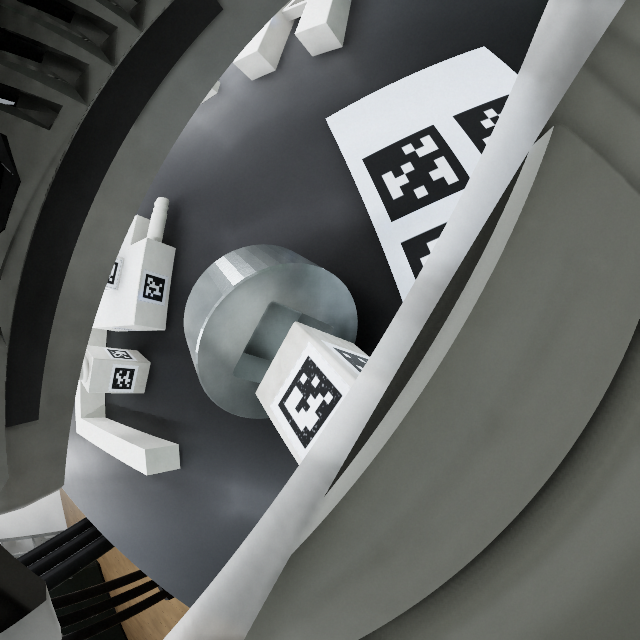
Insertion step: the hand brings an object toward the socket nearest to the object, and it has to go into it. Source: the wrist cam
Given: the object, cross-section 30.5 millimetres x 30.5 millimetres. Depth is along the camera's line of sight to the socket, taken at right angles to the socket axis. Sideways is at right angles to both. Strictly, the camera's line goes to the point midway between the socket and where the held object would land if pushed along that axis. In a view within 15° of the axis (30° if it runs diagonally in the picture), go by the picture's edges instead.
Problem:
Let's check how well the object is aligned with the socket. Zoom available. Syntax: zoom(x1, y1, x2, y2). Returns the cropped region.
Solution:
zoom(190, 250, 410, 470)
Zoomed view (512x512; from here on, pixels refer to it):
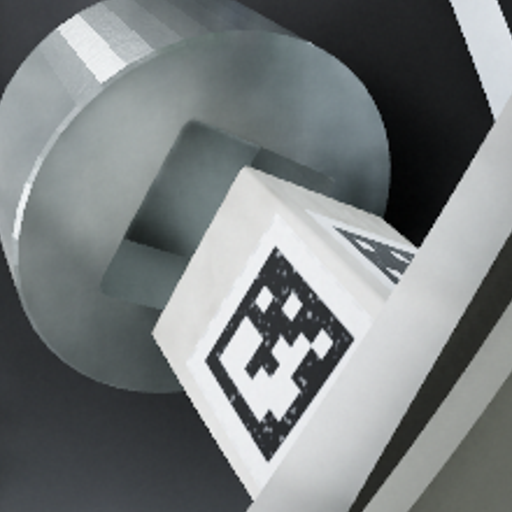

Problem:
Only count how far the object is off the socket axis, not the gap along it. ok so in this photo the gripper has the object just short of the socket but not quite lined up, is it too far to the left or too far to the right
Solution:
too far to the right

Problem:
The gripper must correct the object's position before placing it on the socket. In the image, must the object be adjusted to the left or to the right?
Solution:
To the left

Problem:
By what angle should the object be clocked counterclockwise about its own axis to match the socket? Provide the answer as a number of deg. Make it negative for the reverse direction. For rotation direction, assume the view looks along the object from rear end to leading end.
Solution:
-1

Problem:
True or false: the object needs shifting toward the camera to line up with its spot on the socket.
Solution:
True

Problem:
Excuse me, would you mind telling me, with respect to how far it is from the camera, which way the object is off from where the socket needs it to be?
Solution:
Too far from the camera

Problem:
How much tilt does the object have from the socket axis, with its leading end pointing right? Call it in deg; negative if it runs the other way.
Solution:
0
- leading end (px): (270,273)
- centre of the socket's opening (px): (221,234)
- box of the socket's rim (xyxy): [94, 115, 338, 329]
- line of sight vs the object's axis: 44 degrees
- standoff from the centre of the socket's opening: 12.4 mm
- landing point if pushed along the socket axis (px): (236,234)
